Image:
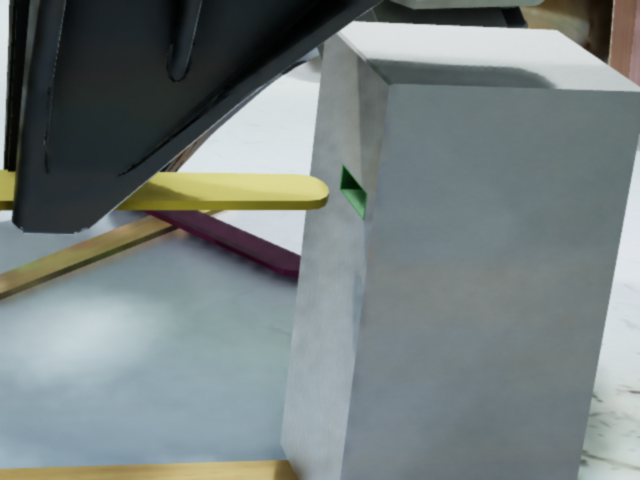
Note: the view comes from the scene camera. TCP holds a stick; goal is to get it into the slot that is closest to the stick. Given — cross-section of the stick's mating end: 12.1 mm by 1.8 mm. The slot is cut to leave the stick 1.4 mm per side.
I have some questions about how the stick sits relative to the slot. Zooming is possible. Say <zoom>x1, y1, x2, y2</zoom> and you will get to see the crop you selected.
<zoom>120, 60, 430, 370</zoom>
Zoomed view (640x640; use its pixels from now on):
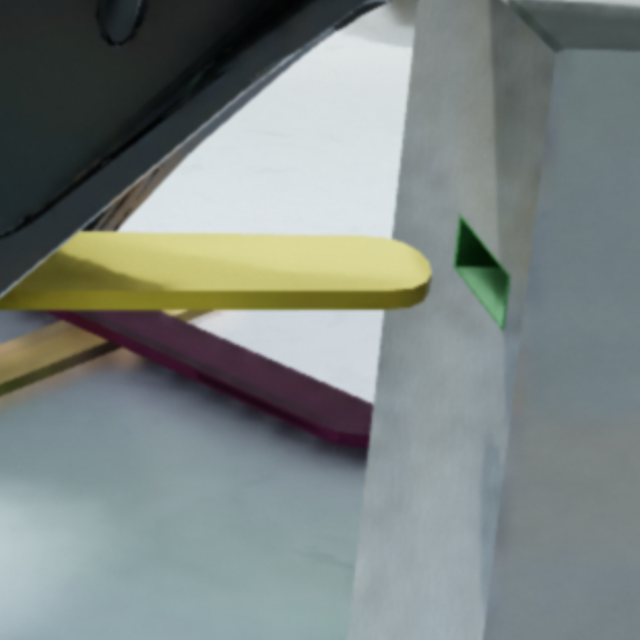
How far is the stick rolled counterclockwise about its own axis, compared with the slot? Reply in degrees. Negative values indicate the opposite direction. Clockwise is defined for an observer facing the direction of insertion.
-4
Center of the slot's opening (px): [481, 271]
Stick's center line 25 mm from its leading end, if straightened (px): [143, 267]
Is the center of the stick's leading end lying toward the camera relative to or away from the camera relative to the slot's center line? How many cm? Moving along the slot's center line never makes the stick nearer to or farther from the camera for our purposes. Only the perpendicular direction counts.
0.00 cm
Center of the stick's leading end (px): [427, 271]
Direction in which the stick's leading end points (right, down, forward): [0.96, 0.00, 0.29]
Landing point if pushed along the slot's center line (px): [481, 272]
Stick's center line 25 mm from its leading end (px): [144, 269]
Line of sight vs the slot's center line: 73 degrees
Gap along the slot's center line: 0.48 cm
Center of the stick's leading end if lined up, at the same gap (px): [427, 270]
